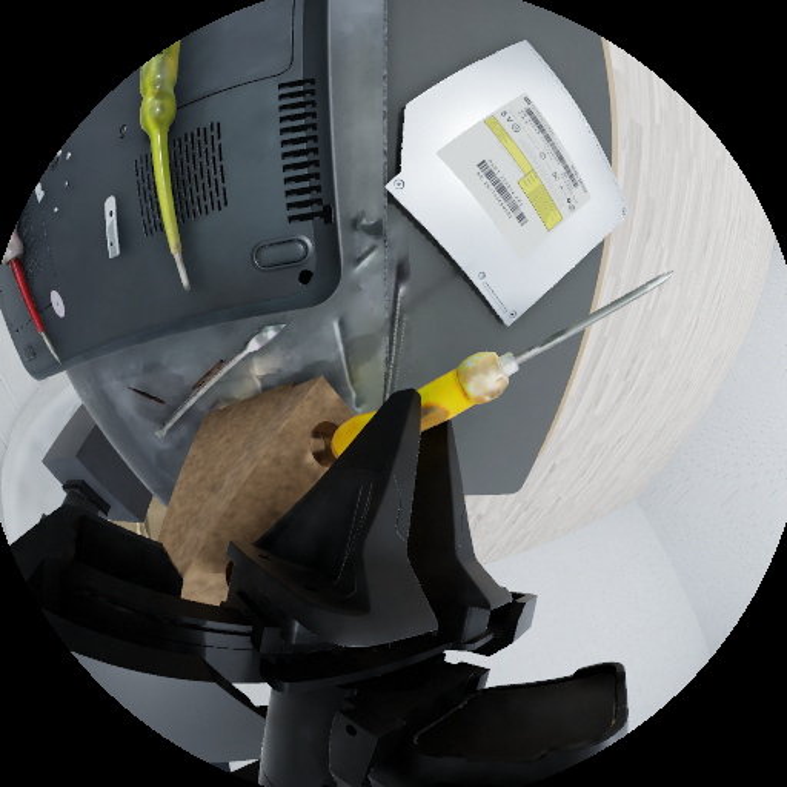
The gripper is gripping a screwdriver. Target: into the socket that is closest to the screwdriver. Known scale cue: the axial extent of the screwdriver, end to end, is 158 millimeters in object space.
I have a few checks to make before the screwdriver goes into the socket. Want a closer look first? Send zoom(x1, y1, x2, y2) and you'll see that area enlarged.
zoom(260, 330, 500, 570)
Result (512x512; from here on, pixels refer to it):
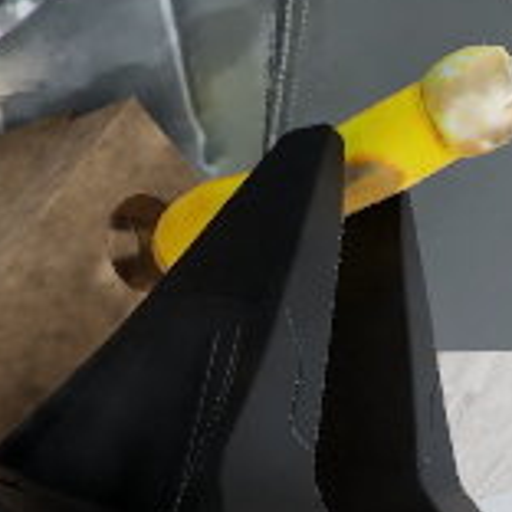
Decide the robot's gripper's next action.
Tilt the screwdriver's tail end 16° down in the image and 6° toward the camera, pivoting on its leading end. Shift the screwdriver 3 mm up in the image and 1 mm toward the camera. Then guide it straight in.
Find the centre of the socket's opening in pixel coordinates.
(149, 243)
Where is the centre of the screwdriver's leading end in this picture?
(172, 255)
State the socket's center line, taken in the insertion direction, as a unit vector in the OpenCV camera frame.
[-0.76, 0.19, 0.62]
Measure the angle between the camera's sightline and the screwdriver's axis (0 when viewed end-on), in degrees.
47°
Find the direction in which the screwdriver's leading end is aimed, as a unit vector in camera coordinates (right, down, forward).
[-0.77, 0.44, 0.47]
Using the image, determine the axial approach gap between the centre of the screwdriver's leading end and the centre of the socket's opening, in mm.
7 mm
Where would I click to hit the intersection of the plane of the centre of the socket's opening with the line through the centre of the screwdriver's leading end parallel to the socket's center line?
(153, 256)
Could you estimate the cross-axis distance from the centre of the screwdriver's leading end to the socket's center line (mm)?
3 mm
